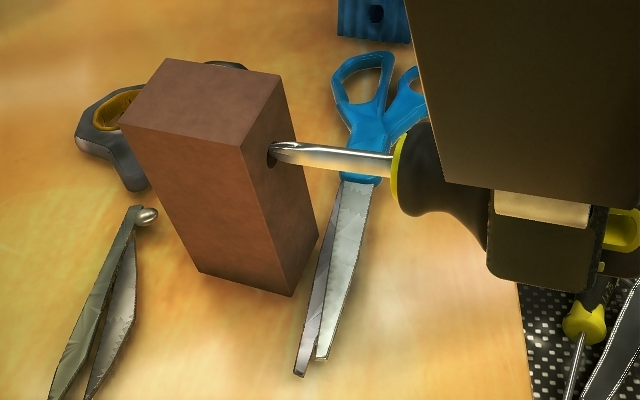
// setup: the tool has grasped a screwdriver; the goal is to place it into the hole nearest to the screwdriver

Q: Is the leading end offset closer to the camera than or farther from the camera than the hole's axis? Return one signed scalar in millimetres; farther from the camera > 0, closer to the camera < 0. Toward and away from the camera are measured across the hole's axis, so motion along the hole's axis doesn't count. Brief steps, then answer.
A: Leading end at (270, 149), hole at (272, 154)
Gap along the axis ≈ 0.9 mm
Pushed straight in, it lands at (267, 148)
Its miss has a component of 6.9 px closer to the camera
Scale that way ≈ 1.49 px/mm
Offset = 6.9 / 1.49 = 4.6 mm
Answer: -4.6

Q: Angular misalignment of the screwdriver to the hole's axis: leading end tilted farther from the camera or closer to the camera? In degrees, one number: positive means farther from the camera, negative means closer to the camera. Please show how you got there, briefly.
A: If it were straight, the screwdriver would be seen about 66° from end-on
It's seen about 63° from end-on
Its tail end leans 66 - 63 = 3° closer to the camera, so its leading end points farther from the camera
Answer: 3

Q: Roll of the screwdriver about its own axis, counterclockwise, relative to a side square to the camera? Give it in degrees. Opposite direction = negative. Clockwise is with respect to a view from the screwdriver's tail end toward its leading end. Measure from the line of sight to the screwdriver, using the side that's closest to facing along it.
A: 35

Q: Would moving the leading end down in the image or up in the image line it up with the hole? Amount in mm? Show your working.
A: Leading end at (270, 149), hole at (272, 154)
Gap along the axis ≈ 0.9 mm
Pushed straight in, it lands at (267, 148)
Its miss has a component of 5.0 px up in the image
Scale that way ≈ 3.64 px/mm
Offset = 5.0 / 3.64 = 1.4 mm
Answer: Down, 1.4 mm

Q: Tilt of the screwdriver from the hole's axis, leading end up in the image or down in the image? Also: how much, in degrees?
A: Down, 3°

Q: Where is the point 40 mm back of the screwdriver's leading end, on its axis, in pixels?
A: (413, 169)

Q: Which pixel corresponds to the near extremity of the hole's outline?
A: (267, 153)

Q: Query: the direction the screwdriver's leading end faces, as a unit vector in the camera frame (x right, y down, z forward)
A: [-0.91, -0.16, 0.38]

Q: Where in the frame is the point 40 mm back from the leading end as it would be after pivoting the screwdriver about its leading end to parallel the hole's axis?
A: (413, 177)
